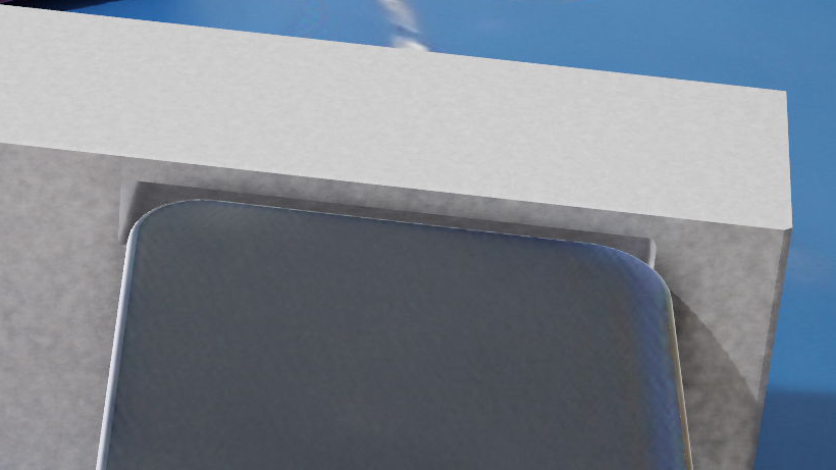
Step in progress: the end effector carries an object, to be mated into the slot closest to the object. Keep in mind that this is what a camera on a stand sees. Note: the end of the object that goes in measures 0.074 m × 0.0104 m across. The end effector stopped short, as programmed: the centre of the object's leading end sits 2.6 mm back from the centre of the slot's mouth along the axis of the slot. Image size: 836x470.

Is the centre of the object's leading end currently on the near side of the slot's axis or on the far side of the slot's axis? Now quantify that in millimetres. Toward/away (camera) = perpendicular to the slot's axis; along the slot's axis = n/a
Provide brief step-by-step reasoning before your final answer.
Leading end at (397, 248), slot at (385, 243)
Gap along the axis ≈ 2.6 mm
Pushed straight in, it lands at (399, 239)
Its miss has a component of 6.3 px to the near side
Scale that way ≈ 6.15 px/mm
Offset = 6.3 / 6.15 = 1.0 mm
=> Near side, 1.0 mm
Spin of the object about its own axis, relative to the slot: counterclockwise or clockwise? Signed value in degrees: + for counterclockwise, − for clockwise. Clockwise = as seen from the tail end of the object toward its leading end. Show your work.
Across its leading end, its midline runs from (171, 223) to (620, 274)
Matched to the slot, that would run from (170, 233) to (622, 263)
So it's rolled about 3° clockwise
=> -3
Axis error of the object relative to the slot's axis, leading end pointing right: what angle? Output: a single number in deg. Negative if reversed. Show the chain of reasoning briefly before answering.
Leading end at (397, 248)
30 mm back along its center line: (397, 375)
If it were straight, that would be at (377, 367)
The difference has a component of 20.2 px right
At about 7.68 px/mm, that's 20.2 / 7.68 = 2.6 mm
Its tail end leans asin(2.6 / 30) = 5° that way, so its leading end points left
=> -5
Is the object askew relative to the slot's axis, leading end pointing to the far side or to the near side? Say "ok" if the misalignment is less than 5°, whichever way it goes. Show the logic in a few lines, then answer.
If it were straight, the object would be seen about 31° from end-on
It's seen about 33° from end-on
Its tail end leans 33 - 31 = 2° to the far side, so its leading end points to the near side
=> ok
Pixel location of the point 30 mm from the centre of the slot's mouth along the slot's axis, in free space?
(365, 360)
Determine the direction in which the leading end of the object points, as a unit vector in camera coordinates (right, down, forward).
[0.00, -0.51, 0.86]
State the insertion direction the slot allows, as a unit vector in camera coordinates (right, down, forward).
[0.08, -0.47, 0.88]
